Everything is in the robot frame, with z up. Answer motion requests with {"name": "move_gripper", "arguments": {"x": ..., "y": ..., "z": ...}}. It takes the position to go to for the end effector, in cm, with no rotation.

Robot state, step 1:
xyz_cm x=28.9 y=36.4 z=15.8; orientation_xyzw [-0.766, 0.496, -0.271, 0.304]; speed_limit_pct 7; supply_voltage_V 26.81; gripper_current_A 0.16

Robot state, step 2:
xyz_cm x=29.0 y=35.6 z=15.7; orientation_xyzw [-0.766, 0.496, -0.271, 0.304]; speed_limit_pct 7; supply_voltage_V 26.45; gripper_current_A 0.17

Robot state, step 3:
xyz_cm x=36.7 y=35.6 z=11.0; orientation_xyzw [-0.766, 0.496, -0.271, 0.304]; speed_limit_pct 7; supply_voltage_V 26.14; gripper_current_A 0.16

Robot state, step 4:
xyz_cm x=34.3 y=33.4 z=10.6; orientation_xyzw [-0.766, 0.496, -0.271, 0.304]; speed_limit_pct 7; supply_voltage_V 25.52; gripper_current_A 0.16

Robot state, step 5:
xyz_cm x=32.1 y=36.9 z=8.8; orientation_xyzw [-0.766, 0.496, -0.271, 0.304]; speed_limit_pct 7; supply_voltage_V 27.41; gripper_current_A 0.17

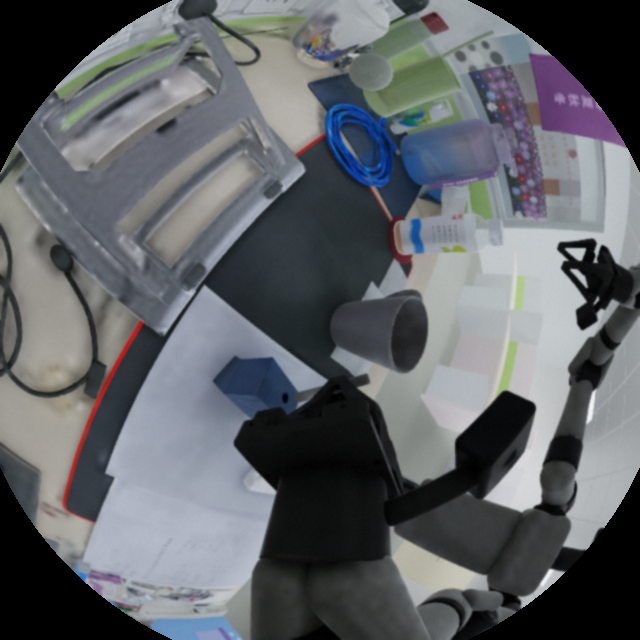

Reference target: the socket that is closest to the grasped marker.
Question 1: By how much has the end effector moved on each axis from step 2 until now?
x=3.1 y=1.3 z=-6.9
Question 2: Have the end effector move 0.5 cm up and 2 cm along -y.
{"name": "move_gripper", "arguments": {"x": 32.1, "y": 34.9, "z": 9.3}}
